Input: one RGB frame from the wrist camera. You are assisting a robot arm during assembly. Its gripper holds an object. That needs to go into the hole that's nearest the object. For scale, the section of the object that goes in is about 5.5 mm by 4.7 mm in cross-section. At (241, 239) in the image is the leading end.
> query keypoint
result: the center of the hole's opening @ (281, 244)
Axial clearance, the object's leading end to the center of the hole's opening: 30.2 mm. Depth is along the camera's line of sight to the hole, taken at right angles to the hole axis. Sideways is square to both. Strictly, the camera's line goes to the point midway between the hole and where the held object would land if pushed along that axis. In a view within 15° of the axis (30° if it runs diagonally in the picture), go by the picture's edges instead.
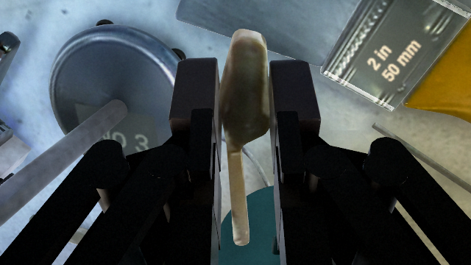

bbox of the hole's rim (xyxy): [271, 234, 291, 255]
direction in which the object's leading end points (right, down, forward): [0.06, 0.79, 0.62]
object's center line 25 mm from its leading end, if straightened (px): (220, 198)

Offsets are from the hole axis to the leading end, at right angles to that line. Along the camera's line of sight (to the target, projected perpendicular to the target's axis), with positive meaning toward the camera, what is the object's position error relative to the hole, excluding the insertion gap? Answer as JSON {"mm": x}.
{"mm": 7.0}

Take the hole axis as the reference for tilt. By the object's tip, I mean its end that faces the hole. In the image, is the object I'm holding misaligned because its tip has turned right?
No

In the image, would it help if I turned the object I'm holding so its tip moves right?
Yes

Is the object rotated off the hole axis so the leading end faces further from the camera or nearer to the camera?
nearer

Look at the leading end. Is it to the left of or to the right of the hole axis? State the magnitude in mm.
11.2 mm left

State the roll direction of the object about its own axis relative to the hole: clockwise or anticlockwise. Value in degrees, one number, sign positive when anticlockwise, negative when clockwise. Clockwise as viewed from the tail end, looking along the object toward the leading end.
+9
